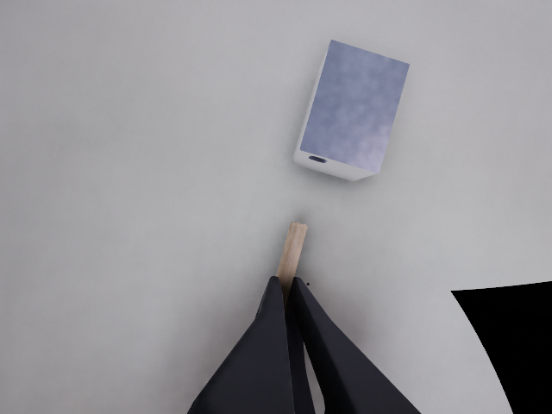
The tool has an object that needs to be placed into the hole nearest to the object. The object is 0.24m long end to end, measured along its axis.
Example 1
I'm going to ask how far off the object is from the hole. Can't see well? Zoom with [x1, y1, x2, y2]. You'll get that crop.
[230, 140, 410, 320]
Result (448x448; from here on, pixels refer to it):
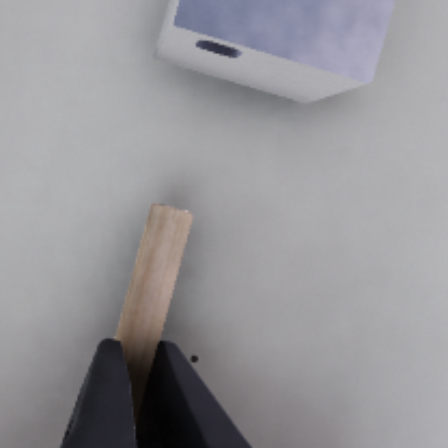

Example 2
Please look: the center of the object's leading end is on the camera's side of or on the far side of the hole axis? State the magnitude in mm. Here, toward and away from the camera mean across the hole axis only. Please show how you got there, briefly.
Leading end at [172, 207], hole at [218, 49]
Gap along the axis ≈ 29.7 mm
Pushed straight in, it lands at [217, 51]
Its miss has a component of 3.0 px away from the camera
Scale that way ≈ 1.21 px/mm
Offset = 3.0 / 1.21 = 2.5 mm
Answer: 2.5 mm to the far side

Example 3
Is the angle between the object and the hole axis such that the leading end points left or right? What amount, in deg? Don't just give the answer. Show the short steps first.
Leading end at [172, 207]
30 mm back along its center line: [129, 367]
If it were straight, that would be at [126, 366]
The difference has a component of 2.8 px right
At about 5.56 px/mm, that's 2.8 / 5.56 = 0.5 mm
Its rear end leans asin(0.5 / 30) = 1° that way, so its leading end points left
Answer: 1° left

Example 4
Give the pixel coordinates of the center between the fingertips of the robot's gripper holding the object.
[128, 365]

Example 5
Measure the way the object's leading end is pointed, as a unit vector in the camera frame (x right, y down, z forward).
[0.26, -0.96, 0.03]

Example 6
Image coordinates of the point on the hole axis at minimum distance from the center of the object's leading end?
[172, 207]
